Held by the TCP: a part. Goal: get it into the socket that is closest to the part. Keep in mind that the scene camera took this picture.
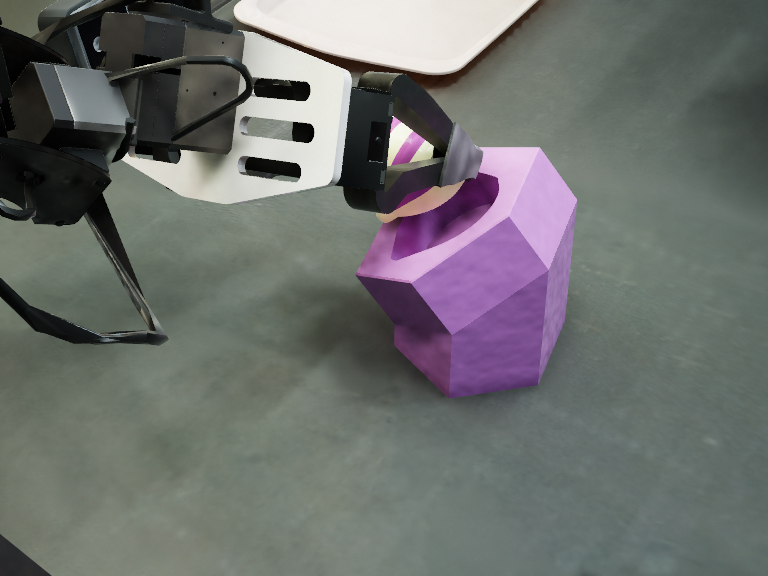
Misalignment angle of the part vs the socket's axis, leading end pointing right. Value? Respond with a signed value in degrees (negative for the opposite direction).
8

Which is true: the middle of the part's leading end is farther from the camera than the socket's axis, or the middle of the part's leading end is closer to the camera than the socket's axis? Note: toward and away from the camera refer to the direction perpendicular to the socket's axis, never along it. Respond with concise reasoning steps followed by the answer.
Leading end at (422, 171), socket at (445, 211)
Gap along the axis ≈ 9.3 mm
Pushed straight in, it lands at (434, 187)
Its miss has a component of 25.5 px farther from the camera
Scale that way ≈ 0.84 px/mm
Offset = 25.5 / 0.84 = 30.4 mm
Answer: Farther

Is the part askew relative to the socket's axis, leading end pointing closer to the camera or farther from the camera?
Farther
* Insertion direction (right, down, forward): [0.58, 0.72, 0.38]
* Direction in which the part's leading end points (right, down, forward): [0.58, 0.49, 0.65]
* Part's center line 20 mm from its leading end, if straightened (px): (396, 137)
